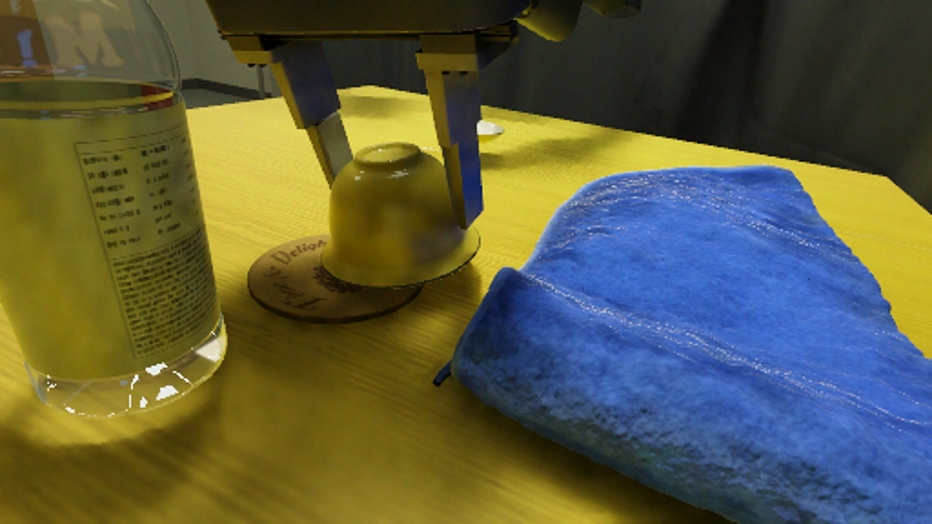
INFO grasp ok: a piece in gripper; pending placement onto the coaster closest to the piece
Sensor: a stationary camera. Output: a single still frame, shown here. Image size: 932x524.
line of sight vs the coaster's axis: 61 deg
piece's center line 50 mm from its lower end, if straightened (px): [404, 161]
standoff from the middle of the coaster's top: 9.8 mm
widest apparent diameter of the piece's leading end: 160 px
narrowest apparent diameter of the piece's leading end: 75 px
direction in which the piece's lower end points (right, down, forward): [0.06, 0.86, 0.51]
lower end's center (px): [401, 246]

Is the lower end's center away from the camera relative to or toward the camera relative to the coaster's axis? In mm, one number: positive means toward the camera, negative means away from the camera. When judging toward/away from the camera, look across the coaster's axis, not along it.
-8.6

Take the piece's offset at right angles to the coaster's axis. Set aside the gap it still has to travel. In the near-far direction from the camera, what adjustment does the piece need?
Move it nearer the camera.
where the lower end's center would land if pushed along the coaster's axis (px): [401, 261]

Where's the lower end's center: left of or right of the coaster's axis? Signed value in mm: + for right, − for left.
34.0

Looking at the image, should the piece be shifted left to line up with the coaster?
Yes

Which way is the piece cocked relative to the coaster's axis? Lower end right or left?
right

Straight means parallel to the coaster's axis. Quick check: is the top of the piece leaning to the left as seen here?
Yes.
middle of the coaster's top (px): [340, 268]

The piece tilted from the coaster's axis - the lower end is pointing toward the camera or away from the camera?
away

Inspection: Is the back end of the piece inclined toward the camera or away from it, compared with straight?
The back end is inclined 2° toward the camera.
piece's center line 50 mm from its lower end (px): [389, 162]
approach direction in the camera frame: [-0.09, 0.88, 0.46]
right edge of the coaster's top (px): [426, 268]
